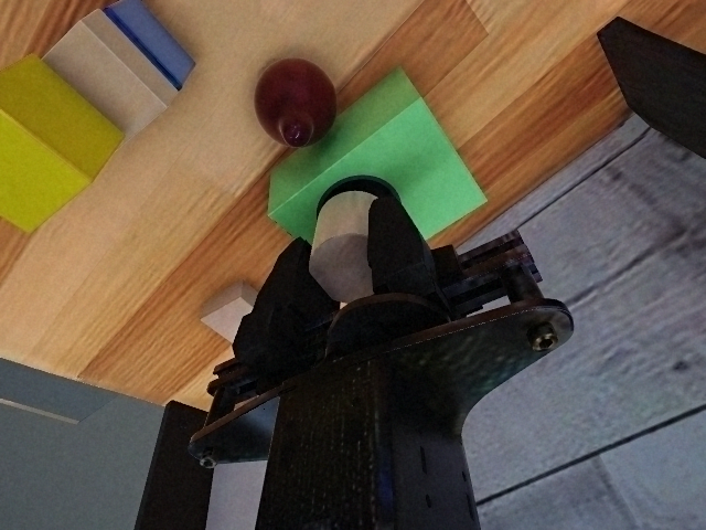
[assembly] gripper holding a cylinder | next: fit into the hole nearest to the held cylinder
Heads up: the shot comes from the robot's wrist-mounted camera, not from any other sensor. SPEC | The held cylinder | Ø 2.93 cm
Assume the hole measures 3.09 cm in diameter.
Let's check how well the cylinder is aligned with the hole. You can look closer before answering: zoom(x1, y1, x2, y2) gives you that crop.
zoom(290, 140, 450, 300)
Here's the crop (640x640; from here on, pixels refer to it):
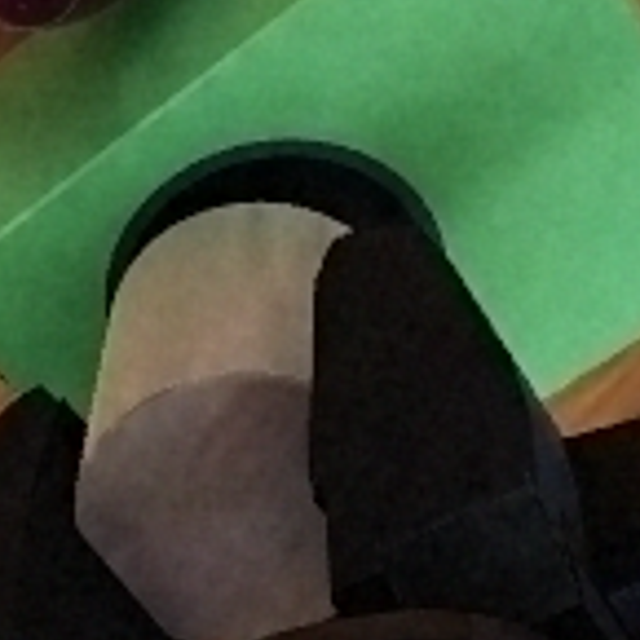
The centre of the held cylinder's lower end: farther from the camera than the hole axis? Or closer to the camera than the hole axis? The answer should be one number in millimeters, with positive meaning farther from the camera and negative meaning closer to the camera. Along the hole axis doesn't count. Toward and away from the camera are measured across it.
-1
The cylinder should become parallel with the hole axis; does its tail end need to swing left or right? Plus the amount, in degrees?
Right, 7°
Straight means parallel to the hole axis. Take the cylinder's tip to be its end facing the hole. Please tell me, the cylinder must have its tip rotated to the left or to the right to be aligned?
To the left.
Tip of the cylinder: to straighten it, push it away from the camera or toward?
Toward
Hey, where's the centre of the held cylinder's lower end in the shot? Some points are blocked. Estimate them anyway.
(261, 337)
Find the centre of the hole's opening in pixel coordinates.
(277, 293)
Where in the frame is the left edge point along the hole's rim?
(127, 325)
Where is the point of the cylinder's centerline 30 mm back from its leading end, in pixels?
(251, 524)
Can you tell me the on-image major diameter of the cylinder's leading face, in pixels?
302 px
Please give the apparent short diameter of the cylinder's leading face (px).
260 px
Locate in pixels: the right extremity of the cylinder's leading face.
(411, 315)
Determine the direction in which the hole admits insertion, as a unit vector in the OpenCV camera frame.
[-0.11, -0.65, 0.75]
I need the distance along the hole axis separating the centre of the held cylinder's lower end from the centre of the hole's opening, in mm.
7 mm
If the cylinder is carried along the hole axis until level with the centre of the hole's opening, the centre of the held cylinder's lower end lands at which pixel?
(252, 294)
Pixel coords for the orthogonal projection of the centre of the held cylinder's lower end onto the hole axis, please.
(286, 336)
